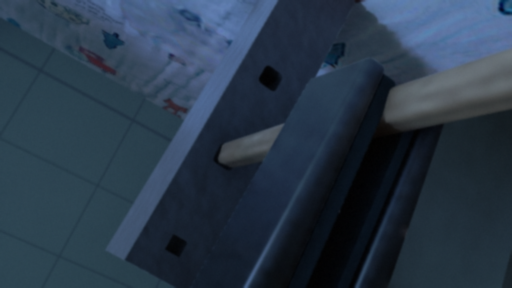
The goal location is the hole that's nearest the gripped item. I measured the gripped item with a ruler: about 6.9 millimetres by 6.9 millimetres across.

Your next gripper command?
Roll the gripped item 12° clockwise, as seen from its rear end. Shift the gripped item 0.4 cm away from the viewer. Then push it straight in.
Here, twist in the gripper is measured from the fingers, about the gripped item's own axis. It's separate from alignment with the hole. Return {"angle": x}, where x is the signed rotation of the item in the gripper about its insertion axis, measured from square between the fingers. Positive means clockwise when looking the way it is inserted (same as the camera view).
{"angle": -9}
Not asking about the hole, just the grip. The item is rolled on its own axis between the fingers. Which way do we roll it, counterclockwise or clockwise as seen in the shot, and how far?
Clockwise, 9°
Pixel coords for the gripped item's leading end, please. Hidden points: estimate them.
x=227, y=156
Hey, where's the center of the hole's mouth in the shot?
x=226, y=156
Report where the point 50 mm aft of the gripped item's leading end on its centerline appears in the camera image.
x=301, y=136
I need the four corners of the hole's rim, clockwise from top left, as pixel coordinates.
x=222, y=141, x=240, y=153, x=230, y=172, x=211, y=160
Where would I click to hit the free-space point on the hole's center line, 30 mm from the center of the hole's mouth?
x=260, y=146
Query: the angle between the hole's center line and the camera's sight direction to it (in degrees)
21°
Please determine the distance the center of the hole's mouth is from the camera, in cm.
17.7 cm
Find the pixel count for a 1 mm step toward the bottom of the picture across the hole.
2.9
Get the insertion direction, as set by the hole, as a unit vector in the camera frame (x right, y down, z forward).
[-0.39, 0.13, 0.91]
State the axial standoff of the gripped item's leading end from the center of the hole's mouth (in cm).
1.0 cm
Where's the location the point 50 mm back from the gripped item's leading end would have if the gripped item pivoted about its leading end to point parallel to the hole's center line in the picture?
x=297, y=133
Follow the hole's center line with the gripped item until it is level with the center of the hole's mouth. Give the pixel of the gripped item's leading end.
x=217, y=159
